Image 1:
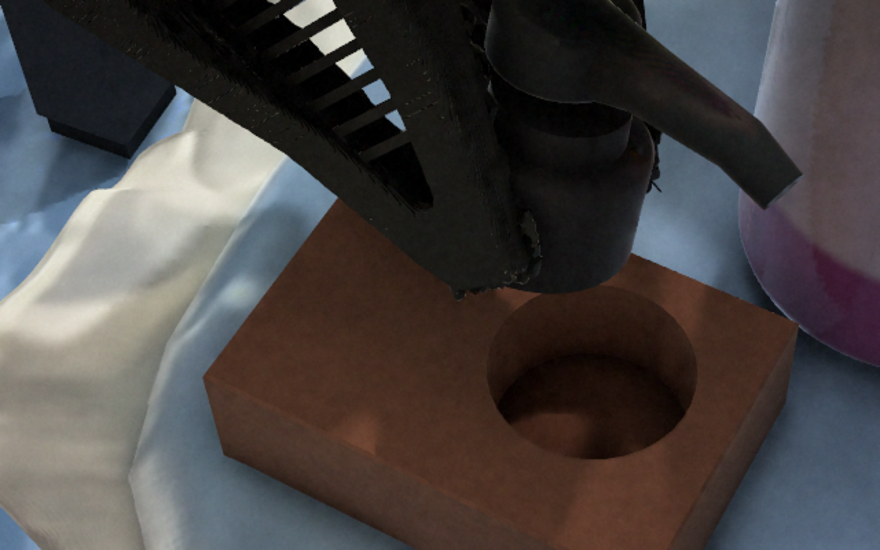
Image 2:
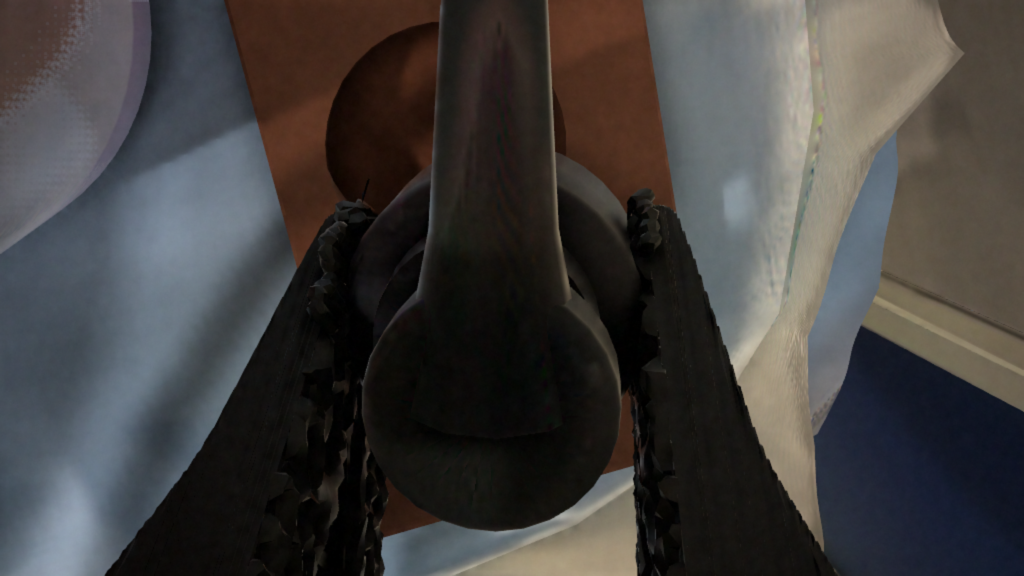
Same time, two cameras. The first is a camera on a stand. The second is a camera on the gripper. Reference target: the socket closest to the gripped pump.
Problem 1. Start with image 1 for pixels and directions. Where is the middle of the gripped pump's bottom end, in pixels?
[530, 224]
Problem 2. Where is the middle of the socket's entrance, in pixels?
[591, 368]
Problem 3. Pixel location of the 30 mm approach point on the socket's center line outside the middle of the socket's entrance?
[594, 258]
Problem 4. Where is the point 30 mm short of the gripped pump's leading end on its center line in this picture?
[568, 62]
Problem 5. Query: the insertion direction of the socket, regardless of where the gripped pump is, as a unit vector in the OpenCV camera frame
[0.05, 0.58, 0.81]
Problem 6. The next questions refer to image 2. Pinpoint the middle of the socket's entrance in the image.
[448, 147]
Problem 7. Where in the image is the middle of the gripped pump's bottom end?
[507, 279]
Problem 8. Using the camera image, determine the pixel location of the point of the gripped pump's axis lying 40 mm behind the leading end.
[466, 405]
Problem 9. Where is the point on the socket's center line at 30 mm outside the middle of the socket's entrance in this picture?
[489, 184]
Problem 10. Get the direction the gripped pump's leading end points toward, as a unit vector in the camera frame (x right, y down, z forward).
[0.07, -0.25, 0.97]
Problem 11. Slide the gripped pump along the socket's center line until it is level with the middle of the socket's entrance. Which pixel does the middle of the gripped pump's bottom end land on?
[462, 224]
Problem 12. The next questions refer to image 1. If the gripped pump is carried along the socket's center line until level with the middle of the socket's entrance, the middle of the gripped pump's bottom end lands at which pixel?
[533, 340]
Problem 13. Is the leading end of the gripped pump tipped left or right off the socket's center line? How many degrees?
Left, 11°
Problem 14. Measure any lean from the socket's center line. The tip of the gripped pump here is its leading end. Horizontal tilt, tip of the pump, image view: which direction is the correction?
Right
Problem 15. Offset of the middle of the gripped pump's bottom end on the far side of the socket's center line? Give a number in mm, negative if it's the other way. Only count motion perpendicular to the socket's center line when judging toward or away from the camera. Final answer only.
5
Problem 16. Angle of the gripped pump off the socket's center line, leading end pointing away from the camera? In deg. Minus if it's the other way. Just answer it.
-12
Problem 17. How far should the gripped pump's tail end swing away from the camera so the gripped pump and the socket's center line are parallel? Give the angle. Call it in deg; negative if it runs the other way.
-12
